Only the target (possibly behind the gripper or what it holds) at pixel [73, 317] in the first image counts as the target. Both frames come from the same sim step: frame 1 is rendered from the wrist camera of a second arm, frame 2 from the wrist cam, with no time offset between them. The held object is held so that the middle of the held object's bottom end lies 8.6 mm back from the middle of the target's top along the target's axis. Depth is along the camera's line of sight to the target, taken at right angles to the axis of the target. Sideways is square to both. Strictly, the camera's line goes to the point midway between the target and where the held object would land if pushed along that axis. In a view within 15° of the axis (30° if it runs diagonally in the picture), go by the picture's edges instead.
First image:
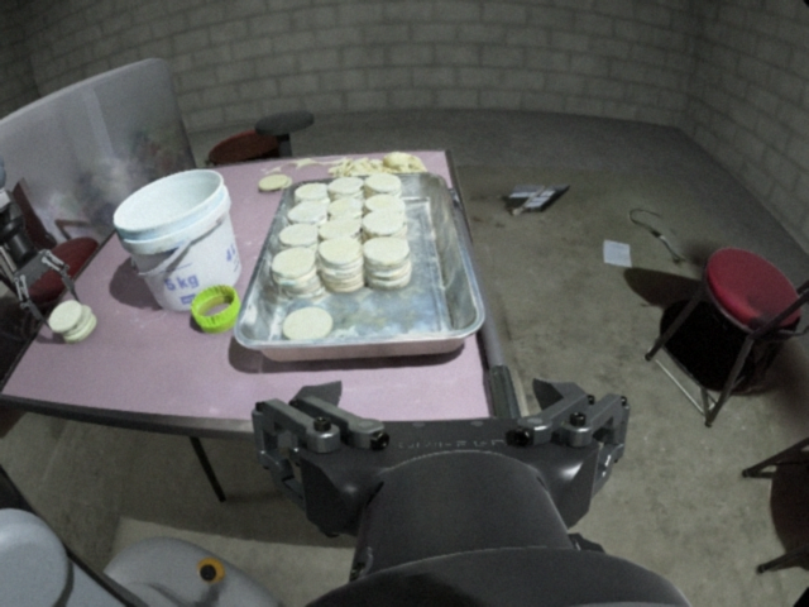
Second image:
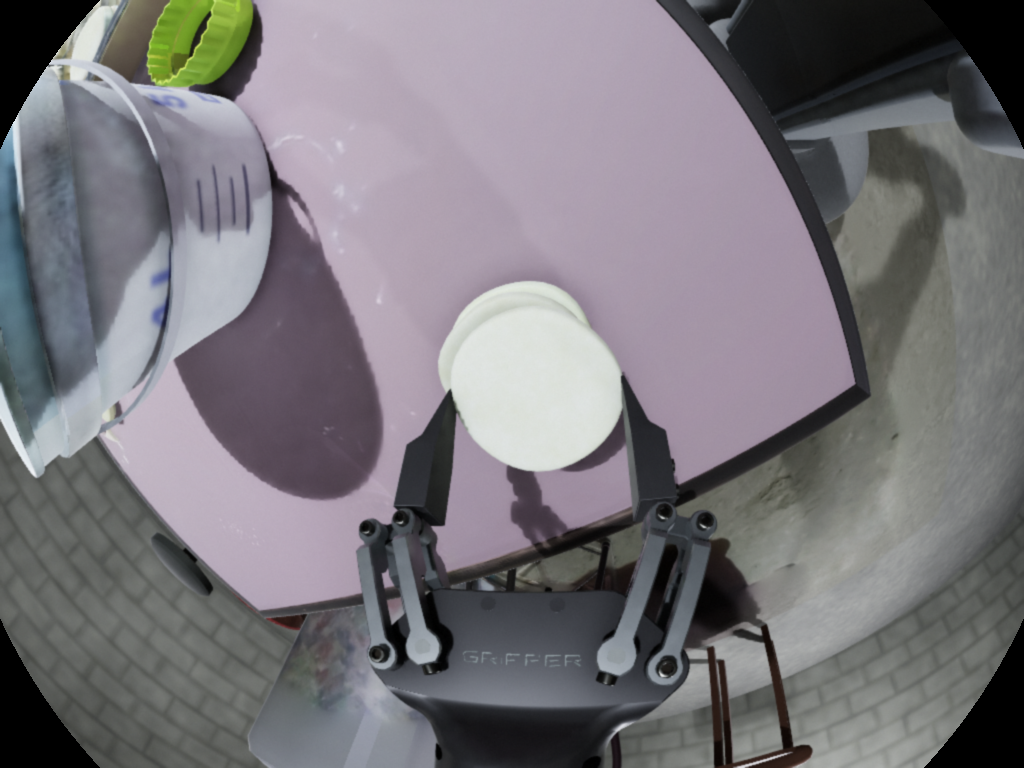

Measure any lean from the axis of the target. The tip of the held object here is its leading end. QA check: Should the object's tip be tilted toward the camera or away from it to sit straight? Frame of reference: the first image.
The tip should be tilted 9° toward the camera.

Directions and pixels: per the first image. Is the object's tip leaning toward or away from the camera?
It's leaning away from the camera.

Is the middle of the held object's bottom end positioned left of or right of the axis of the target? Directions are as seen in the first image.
left

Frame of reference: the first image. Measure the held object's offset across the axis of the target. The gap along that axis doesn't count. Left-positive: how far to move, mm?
-11.6 mm
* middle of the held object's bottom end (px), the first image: (66, 317)
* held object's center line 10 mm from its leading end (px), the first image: (64, 314)
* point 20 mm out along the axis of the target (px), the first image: (68, 309)
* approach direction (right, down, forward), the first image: [0.03, 0.74, 0.67]
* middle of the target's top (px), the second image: (513, 376)
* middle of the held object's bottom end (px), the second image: (536, 389)
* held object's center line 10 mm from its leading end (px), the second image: (535, 397)
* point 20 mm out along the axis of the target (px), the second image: (506, 397)
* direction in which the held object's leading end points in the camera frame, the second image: [0.14, -0.32, 0.94]
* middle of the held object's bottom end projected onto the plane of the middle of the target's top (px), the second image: (538, 380)
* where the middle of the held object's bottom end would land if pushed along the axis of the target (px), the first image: (68, 321)

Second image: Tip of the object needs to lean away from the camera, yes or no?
No

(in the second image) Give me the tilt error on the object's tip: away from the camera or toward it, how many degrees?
Away from the camera, 9°
